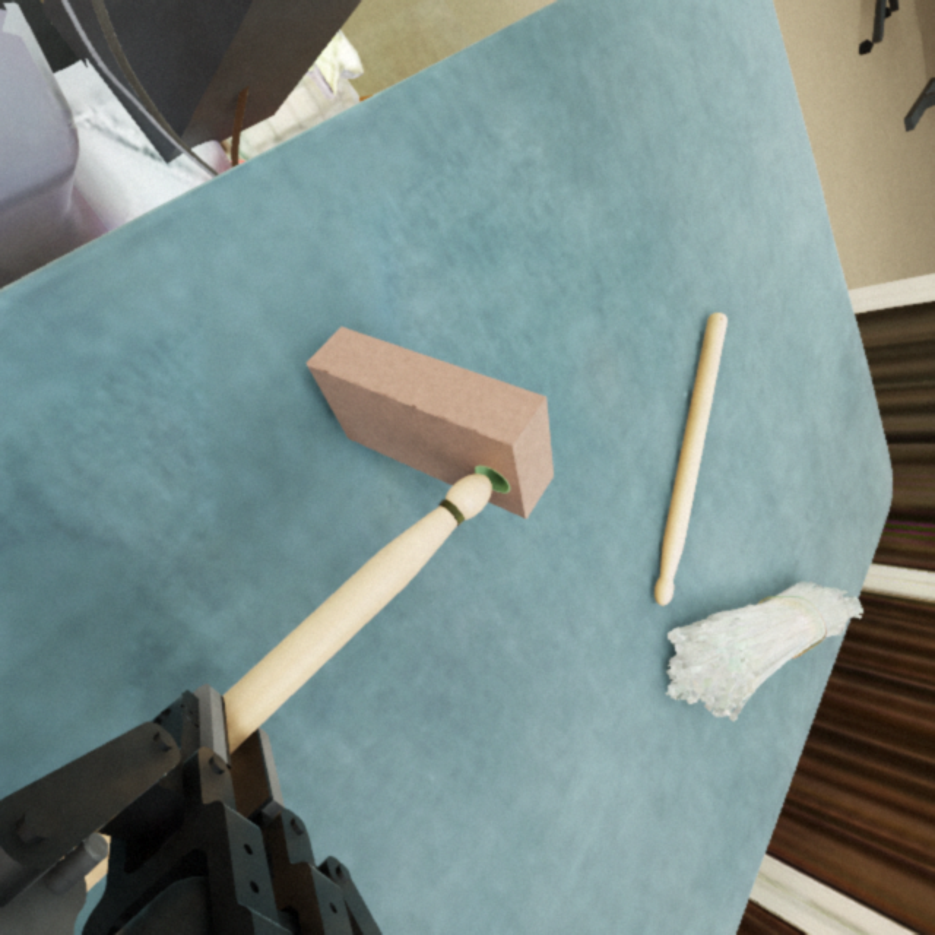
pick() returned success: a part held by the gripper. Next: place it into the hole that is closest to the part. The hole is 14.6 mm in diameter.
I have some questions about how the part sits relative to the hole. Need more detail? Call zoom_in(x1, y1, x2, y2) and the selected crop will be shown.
zoom_in(370, 450, 540, 620)
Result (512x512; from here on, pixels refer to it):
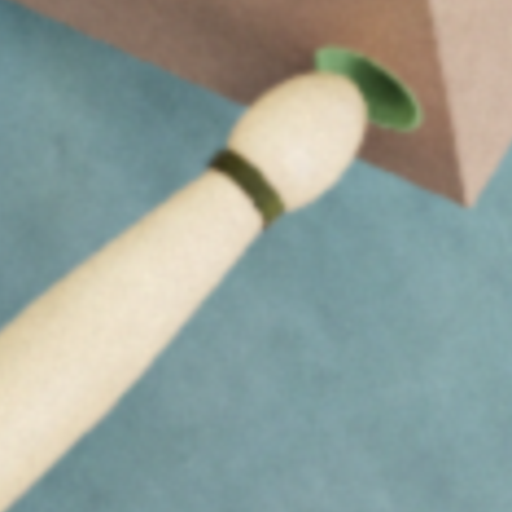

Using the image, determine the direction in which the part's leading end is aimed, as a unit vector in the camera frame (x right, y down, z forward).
[0.70, -0.64, 0.31]

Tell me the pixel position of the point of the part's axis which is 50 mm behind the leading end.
x=62, y=363

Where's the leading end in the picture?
x=353, y=87

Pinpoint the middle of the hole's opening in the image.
x=367, y=89

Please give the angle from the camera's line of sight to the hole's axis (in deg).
65°

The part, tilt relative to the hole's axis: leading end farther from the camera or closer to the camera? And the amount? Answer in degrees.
Closer, 5°

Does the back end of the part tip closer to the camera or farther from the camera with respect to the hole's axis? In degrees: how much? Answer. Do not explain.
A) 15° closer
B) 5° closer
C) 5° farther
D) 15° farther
C

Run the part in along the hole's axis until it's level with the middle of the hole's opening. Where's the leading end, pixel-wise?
x=355, y=83

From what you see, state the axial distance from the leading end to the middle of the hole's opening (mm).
0.6 mm

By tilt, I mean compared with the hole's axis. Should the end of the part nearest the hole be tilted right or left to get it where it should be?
left

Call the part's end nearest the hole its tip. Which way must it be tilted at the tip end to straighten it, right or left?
left

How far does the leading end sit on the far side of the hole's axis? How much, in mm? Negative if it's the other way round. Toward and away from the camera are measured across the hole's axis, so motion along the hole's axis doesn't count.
0.6

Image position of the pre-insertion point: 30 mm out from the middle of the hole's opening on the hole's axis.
x=239, y=277

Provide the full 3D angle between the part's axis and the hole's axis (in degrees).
13°
